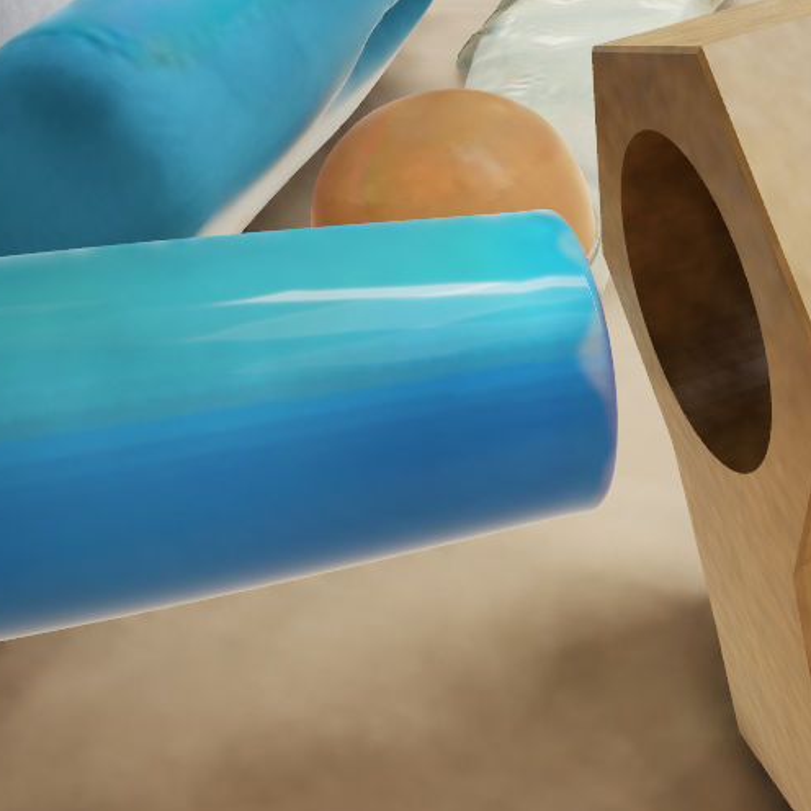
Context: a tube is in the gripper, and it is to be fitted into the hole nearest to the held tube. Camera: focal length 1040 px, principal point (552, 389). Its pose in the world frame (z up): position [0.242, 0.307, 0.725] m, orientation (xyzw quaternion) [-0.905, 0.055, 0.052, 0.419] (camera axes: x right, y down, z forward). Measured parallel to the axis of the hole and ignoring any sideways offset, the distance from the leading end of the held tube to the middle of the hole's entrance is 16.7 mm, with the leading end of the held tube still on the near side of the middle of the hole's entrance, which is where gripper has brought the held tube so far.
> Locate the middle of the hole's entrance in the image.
(687, 305)
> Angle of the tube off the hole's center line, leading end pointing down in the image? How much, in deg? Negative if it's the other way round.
8.9
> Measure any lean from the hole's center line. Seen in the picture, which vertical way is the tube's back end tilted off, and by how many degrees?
Up, 8.9°
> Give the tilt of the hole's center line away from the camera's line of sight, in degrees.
72.5°
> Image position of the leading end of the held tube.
(570, 360)
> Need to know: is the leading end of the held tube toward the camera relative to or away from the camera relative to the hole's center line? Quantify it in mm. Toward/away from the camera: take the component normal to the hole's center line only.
Away, 7.3 mm
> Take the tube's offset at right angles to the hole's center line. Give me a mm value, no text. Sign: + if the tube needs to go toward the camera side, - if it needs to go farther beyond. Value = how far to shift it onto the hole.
7.3
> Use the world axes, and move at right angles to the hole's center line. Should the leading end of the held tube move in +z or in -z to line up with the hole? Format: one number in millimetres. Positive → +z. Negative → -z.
6.4
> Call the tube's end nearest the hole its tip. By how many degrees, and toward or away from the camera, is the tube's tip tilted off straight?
4.9 degrees, away from the camera.
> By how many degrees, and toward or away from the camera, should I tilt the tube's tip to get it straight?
4.9 degrees, toward the camera.
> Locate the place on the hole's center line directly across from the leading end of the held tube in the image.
(574, 342)
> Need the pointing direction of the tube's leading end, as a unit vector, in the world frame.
[0.96, 0.23, -0.17]
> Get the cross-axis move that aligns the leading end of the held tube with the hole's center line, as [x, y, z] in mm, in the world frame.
[1.1, -4.1, 6.4]
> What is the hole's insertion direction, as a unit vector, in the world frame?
[0.96, 0.27, 0.00]
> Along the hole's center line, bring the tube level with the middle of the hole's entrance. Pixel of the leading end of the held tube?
(678, 325)
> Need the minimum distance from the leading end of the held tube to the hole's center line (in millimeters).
7.7 mm
